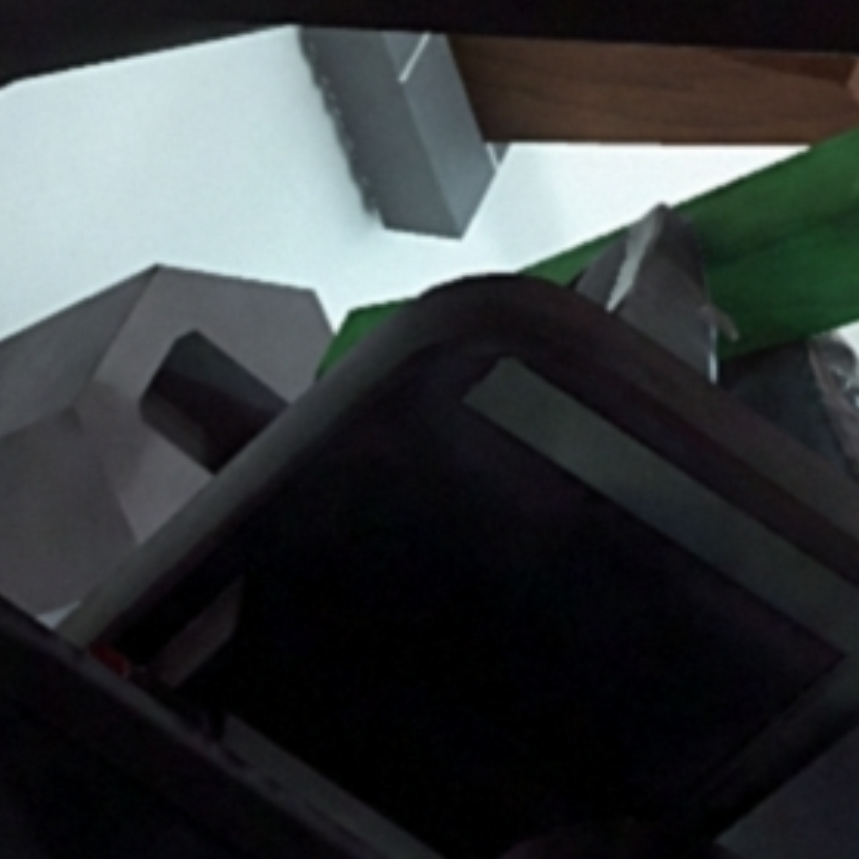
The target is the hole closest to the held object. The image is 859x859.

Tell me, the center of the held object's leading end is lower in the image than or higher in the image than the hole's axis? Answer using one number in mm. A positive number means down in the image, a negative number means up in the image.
2.9
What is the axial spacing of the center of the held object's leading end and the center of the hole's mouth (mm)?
31.9
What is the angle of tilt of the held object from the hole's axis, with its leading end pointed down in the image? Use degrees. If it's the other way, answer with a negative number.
0
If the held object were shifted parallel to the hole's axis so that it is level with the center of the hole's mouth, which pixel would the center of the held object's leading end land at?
[200, 477]
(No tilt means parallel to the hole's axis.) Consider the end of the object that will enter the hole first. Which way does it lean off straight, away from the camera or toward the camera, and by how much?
Away from the camera, 5°
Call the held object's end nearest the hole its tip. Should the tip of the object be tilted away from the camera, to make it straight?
No
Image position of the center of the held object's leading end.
[405, 398]
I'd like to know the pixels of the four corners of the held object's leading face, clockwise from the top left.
[348, 301], [503, 409], [462, 494], [304, 386]
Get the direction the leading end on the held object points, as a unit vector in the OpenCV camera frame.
[-0.58, 0.27, 0.77]
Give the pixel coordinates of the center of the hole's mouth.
[236, 427]
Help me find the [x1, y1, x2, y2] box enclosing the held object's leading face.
[304, 301, 503, 494]
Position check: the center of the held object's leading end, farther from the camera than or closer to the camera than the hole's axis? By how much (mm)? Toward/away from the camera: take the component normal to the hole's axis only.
5.1 mm closer
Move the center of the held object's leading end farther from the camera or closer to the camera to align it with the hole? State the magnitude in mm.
5.1 mm farther
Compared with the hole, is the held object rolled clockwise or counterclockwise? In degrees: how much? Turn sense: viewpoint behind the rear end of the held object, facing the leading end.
3° counterclockwise
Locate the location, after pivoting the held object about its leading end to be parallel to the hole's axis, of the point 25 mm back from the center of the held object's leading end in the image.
[595, 325]
